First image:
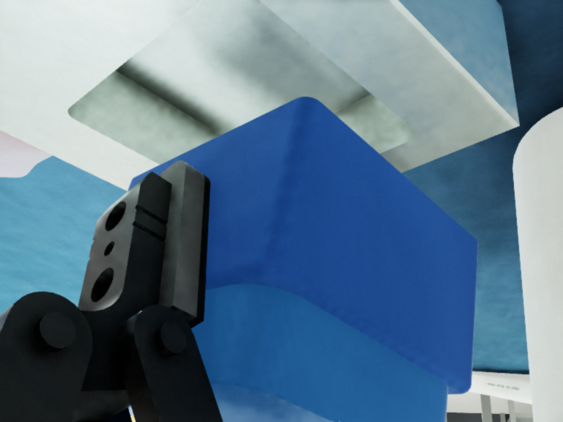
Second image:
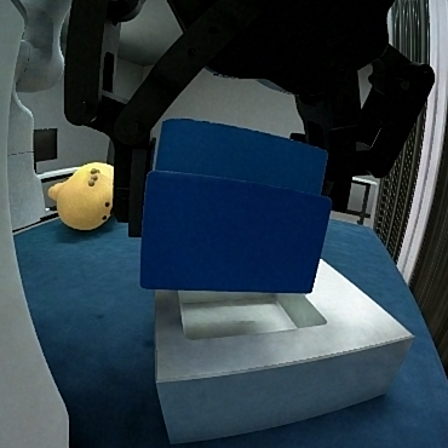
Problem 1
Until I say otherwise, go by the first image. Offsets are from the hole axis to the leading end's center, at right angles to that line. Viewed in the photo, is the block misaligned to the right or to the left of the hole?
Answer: Right

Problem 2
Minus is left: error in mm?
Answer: 17 mm

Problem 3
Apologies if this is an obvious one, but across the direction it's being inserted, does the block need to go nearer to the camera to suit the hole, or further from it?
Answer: nearer

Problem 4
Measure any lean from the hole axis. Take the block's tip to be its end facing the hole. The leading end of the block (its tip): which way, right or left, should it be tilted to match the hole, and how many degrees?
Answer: Left, 8°
